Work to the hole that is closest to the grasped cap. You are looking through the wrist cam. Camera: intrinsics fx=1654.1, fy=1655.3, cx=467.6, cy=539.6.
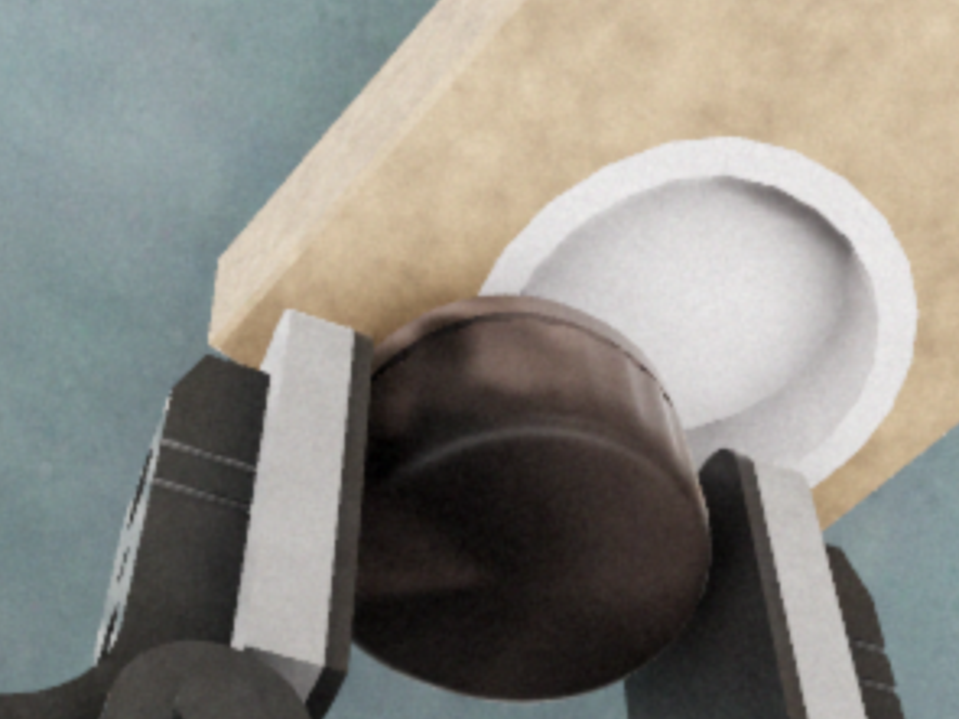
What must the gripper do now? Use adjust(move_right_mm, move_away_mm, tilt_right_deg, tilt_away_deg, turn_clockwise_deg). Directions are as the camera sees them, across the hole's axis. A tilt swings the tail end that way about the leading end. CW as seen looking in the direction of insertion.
adjust(17.2, -2.9, -1, 1, 0)
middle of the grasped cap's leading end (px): (497, 450)
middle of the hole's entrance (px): (687, 352)
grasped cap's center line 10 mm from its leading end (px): (507, 525)
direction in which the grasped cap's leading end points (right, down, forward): [-0.06, -0.64, 0.77]
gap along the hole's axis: 5 mm
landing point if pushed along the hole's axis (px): (494, 415)
